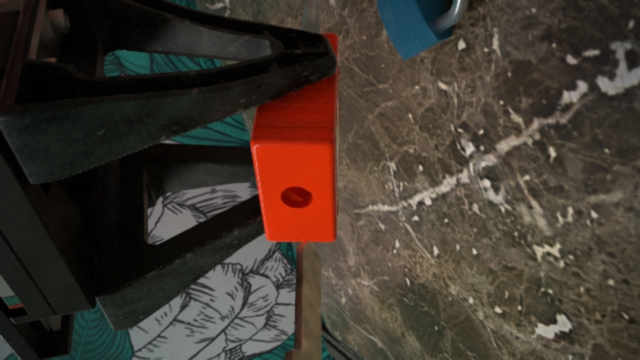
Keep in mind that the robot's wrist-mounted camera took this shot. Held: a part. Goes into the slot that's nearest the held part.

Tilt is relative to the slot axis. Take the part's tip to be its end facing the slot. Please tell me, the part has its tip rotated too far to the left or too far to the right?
Too far to the left.
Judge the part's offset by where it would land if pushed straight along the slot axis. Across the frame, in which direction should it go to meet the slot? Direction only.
left
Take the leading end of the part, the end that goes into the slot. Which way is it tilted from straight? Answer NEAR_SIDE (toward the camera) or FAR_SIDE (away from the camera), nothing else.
NEAR_SIDE
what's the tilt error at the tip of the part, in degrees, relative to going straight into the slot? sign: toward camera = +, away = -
+2°
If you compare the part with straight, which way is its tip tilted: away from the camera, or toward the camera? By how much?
Toward the camera, 2 degrees
